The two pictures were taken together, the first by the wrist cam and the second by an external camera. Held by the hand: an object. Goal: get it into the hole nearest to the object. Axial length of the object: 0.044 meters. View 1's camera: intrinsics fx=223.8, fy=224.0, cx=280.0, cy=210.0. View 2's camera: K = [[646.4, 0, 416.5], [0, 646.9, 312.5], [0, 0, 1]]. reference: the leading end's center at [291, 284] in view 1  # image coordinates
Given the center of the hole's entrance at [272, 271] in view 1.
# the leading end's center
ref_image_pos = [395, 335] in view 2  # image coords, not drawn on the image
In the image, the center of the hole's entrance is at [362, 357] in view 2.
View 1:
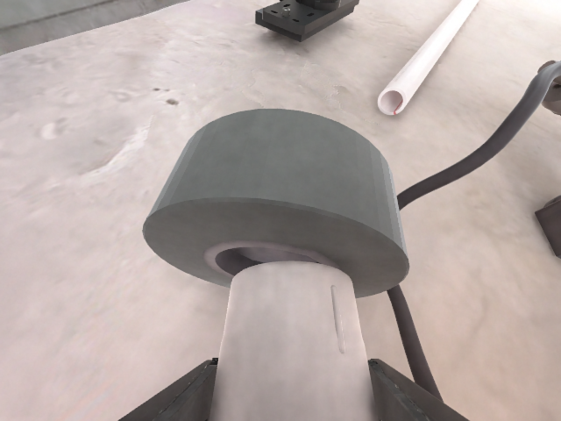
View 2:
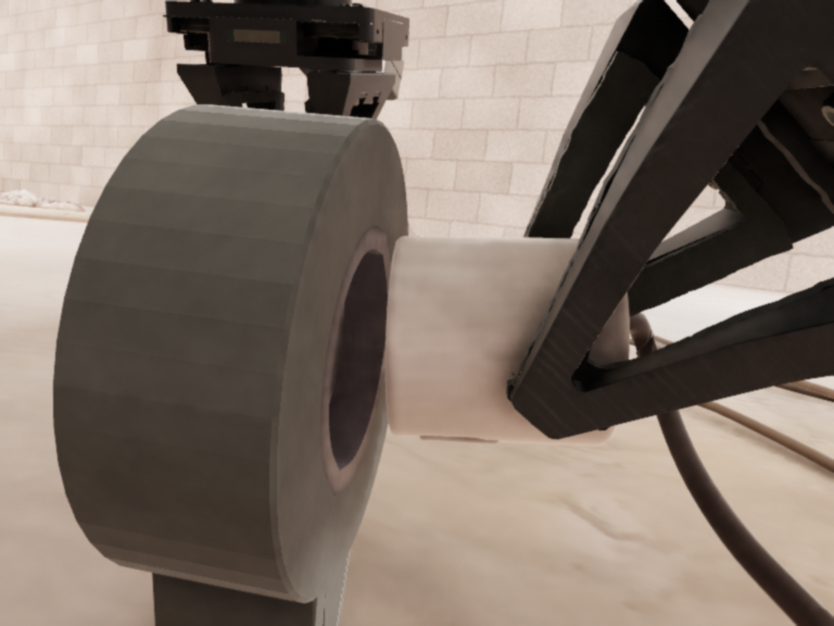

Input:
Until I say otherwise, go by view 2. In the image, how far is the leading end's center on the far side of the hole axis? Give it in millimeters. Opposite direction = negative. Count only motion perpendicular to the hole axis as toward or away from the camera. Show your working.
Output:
View 2: leading end at [395, 335], hole at [362, 357]
View 1: leading end at [291, 284], hole at [272, 271]
Let g be the gap along the axis, d the offset away from view 2's camera, and s the offset downward in view 2
s ≈ -5.3 mm
In view 2 it looks 6.2 mm out along the axis: 0.98 g + 0.22 d = 6.2
In view 1 it looks 7.4 mm across the axis (right is positive): 0.98 d - 0.21 s = 7.4
Solving: g = 4.9 mm, d = 6.4 mm
Answer: 6.4
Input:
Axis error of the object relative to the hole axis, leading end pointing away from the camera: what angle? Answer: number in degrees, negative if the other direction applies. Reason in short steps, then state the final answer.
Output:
If it were straight, the object would be seen about 80° from end-on
It's seen about 85° from end-on
Its rear end leans 85 - 80 = 5° further from the camera, so its leading end points nearer to the camera
Answer: -5
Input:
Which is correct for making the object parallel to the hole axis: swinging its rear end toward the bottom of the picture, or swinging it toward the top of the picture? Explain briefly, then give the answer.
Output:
Leading end at [395, 335]
30 mm back along its center line: [539, 340]
If it were straight, that would be at [539, 355]
The difference has a component of 15.1 px toward the top of the picture
At about 4.88 px/mm, that's 15.1 / 4.88 = 3.1 mm
Its rear end leans asin(3.1 / 30) = 6° that way, so its leading end points toward the bottom of the picture
Answer: down
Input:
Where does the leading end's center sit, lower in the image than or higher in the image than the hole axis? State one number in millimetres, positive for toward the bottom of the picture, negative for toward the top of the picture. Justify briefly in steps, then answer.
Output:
Leading end at [395, 335], hole at [362, 357]
Gap along the axis ≈ 4.9 mm
Pushed straight in, it lands at [372, 332]
Its miss has a component of 25.7 px toward the top of the picture
Scale that way ≈ 4.87 px/mm
Offset = 25.7 / 4.87 = 5.3 mm
Answer: -5.3
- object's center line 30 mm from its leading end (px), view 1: [292, 394]
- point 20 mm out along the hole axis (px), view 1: [263, 330]
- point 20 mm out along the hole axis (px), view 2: [461, 371]
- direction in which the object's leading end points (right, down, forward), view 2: [-1.00, -0.03, 0.06]
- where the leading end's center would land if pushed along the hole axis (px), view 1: [292, 271]
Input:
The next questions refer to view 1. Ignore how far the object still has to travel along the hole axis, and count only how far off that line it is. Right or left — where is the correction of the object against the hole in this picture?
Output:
Left
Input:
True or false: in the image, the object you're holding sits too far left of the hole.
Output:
False
